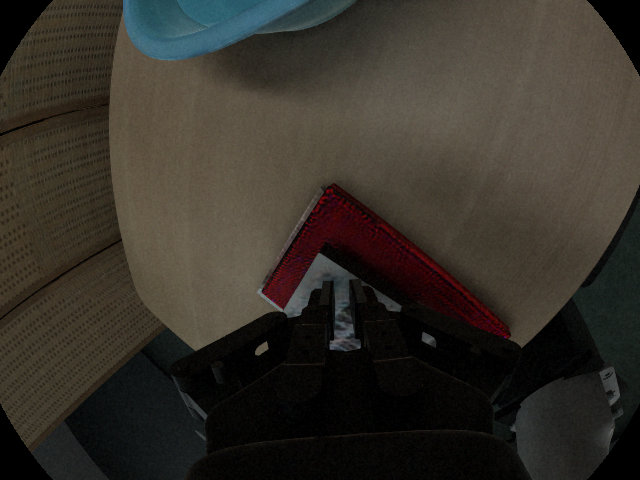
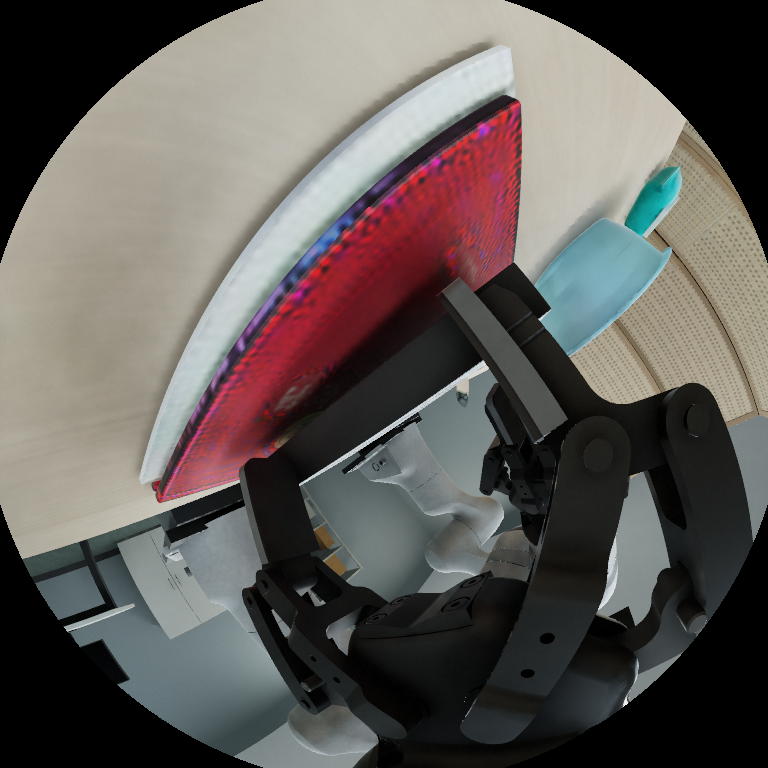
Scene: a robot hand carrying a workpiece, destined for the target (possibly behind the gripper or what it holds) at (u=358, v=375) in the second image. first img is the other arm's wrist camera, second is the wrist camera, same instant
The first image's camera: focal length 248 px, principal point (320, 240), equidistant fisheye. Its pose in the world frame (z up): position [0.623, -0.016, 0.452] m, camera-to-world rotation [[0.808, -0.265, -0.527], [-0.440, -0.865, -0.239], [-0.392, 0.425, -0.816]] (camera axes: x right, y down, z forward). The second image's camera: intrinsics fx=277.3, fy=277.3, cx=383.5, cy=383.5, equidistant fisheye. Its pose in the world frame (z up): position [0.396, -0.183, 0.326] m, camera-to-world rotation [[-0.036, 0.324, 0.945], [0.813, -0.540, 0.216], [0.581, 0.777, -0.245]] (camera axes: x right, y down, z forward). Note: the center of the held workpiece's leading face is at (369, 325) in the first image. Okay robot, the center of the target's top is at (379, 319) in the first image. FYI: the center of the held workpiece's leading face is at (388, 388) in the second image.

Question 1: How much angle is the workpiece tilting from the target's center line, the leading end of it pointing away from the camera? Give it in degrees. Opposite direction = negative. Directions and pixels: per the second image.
-5

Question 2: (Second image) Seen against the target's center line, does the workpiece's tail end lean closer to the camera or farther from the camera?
Farther

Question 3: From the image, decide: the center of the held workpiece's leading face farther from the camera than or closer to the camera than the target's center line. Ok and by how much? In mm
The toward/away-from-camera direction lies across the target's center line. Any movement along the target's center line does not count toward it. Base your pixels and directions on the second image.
Closer, 1.2 mm

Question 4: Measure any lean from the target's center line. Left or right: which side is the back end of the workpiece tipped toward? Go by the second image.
Left

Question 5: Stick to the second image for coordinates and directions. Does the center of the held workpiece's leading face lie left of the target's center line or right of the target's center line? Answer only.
Right

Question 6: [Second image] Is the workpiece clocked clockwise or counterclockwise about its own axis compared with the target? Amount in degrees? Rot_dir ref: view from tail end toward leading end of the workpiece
Counterclockwise, 3°

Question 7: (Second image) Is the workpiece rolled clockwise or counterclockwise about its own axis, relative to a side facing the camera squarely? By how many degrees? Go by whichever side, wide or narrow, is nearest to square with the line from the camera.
Counterclockwise, 22°
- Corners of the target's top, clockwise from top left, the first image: (324, 182), (512, 336), (405, 393), (260, 292)
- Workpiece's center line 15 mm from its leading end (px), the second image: (405, 413)
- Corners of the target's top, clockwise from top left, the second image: (522, 97), (514, 282), (316, 454), (157, 504)
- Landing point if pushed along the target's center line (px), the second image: (370, 364)
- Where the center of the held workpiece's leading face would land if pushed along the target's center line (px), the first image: (373, 313)

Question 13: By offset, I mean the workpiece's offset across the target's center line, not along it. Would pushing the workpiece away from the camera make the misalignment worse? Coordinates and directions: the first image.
No

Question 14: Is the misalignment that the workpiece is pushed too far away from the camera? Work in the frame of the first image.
No
